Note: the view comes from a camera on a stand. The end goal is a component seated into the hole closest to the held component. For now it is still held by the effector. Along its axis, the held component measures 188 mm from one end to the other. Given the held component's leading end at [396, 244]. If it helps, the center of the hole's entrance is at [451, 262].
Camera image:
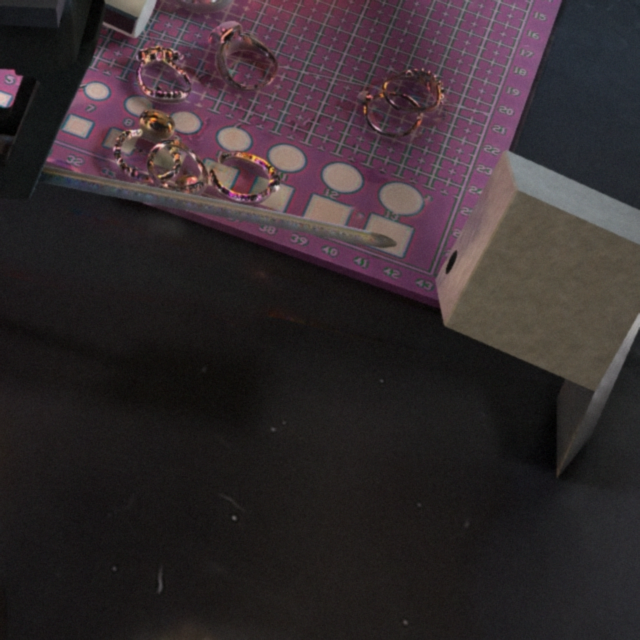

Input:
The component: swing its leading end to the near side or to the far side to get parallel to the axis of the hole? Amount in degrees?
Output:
Far side, 15 deg

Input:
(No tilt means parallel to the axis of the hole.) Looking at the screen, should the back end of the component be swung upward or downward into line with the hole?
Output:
upward

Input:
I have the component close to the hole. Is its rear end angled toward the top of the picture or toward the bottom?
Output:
Bottom
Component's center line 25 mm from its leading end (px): [308, 225]
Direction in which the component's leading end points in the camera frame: [0.97, 0.22, -0.07]
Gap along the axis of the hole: 16.2 mm
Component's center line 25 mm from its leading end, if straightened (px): [315, 208]
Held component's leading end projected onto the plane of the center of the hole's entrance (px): [449, 267]
